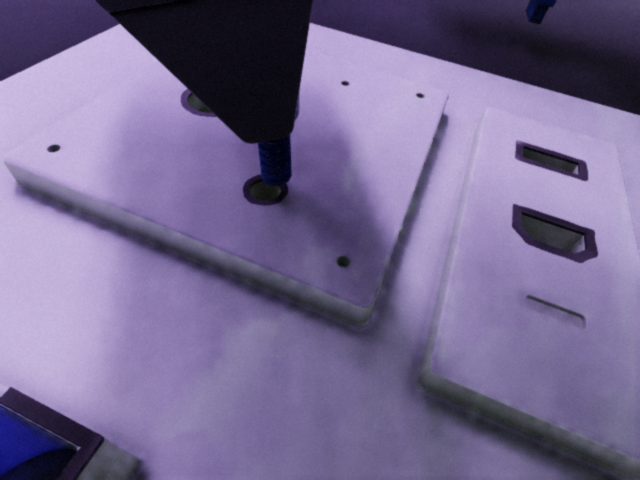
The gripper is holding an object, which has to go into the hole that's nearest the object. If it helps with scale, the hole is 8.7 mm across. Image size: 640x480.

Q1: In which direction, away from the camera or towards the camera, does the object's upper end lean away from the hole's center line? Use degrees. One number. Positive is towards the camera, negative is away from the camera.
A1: 1

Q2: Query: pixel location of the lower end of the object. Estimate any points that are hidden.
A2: (276, 176)

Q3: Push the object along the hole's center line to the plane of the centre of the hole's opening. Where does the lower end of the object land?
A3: (276, 187)

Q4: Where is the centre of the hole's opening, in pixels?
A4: (265, 189)

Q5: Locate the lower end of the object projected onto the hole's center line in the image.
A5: (265, 177)

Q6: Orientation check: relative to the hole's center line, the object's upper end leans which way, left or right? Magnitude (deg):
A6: 4 degrees left

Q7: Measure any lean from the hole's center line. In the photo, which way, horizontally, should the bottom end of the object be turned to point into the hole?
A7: Left

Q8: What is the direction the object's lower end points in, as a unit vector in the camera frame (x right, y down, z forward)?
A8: [-0.04, 0.60, 0.80]

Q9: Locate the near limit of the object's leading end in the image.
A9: (276, 186)

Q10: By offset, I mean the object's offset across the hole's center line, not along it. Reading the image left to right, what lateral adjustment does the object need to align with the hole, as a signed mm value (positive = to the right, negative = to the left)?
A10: -3.1 mm

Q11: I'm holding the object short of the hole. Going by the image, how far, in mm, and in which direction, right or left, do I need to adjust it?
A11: 3.1 mm, left

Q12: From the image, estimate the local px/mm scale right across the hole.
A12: 3.6
